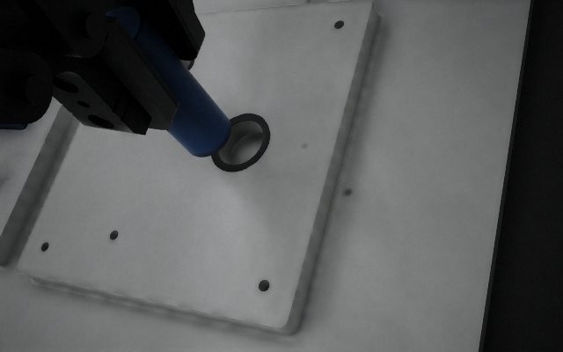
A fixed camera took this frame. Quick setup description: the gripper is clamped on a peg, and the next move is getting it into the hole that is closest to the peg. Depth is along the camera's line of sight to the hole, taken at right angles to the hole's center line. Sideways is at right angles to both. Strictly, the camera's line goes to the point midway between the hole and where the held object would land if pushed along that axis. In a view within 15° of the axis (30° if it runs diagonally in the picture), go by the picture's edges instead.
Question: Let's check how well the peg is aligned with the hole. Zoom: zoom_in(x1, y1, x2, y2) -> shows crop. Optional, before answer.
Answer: zoom_in(150, 70, 280, 200)
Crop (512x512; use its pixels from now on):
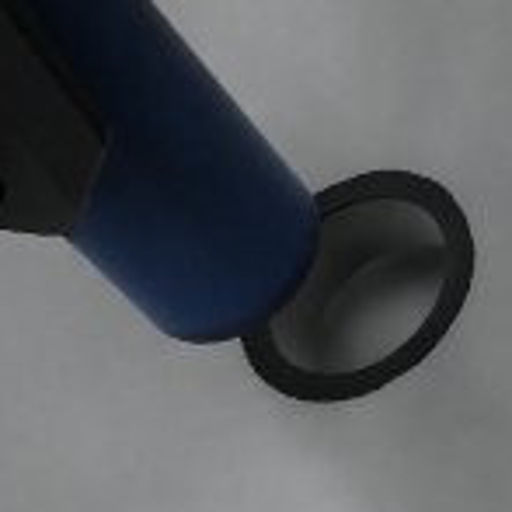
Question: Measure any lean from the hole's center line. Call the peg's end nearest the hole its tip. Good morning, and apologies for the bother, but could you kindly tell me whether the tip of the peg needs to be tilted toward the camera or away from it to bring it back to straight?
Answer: Toward
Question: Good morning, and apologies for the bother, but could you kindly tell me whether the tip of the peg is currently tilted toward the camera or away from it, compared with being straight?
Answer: Away
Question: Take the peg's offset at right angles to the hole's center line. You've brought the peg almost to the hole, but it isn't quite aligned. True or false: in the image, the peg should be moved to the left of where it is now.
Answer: False
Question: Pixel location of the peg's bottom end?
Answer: (230, 256)
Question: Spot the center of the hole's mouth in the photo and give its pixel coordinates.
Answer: (354, 283)
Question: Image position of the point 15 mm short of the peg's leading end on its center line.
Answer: (136, 153)
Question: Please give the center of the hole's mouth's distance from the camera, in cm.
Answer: 19.7 cm
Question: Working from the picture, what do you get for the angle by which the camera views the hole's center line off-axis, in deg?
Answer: 42°
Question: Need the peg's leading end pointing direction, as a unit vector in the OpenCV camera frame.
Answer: [0.35, 0.44, 0.82]
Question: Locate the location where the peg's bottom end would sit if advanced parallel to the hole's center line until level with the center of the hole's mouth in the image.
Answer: (307, 330)
